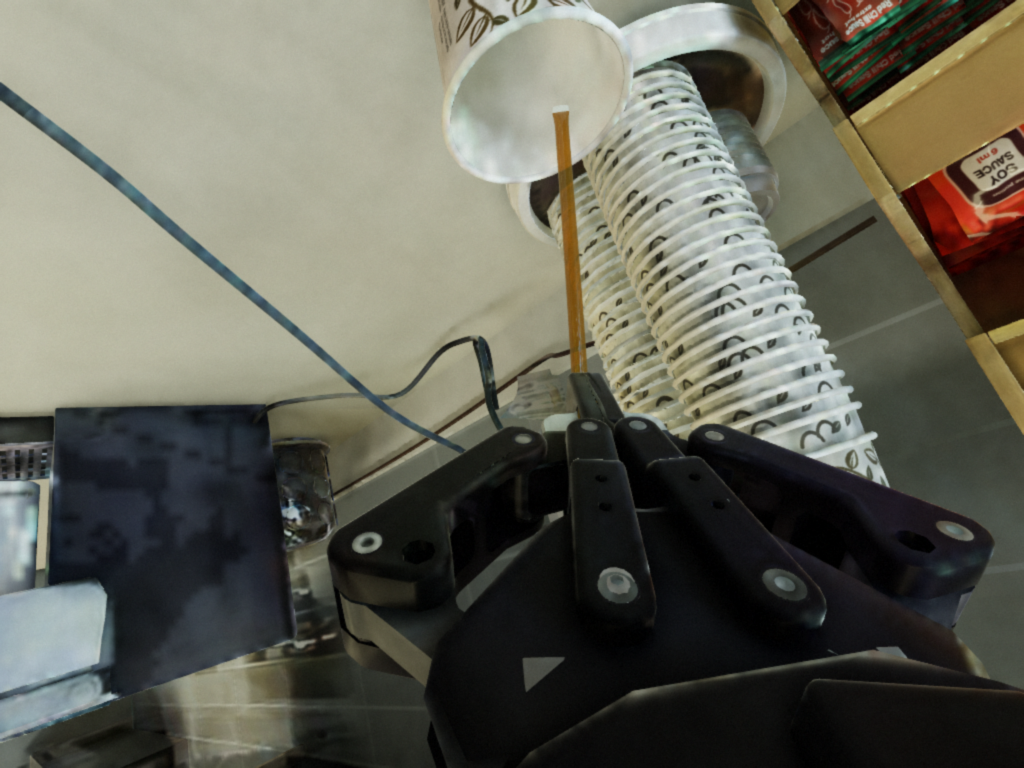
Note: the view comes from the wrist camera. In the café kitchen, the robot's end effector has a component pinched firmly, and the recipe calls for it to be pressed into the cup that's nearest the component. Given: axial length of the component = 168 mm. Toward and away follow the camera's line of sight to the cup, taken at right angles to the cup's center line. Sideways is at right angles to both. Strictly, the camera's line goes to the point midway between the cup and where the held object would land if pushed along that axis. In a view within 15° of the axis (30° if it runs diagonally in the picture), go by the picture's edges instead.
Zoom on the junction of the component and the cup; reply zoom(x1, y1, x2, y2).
zoom(320, 0, 770, 450)
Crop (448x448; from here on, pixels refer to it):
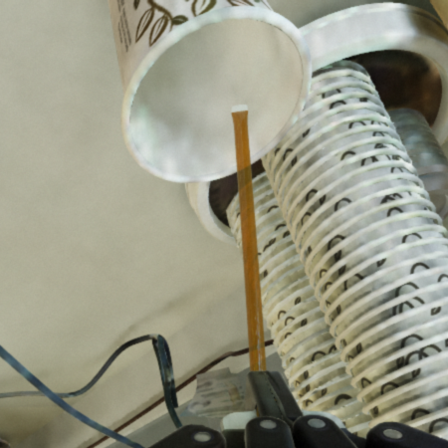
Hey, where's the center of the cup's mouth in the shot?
(218, 113)
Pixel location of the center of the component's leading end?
(239, 104)
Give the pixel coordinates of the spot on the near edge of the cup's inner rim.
(185, 36)
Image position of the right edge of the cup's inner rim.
(305, 64)
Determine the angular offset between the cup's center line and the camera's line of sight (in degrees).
47°
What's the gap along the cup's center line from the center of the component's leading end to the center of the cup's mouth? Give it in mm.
4 mm
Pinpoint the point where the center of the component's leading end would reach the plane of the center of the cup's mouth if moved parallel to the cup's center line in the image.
(236, 98)
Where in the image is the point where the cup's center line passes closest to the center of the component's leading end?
(220, 119)
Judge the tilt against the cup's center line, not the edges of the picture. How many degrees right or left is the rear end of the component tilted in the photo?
14° left.
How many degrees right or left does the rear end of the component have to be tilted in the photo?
14° right.
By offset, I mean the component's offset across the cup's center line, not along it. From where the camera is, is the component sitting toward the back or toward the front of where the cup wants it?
front
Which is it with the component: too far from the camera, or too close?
Too close to the camera, 2 mm.
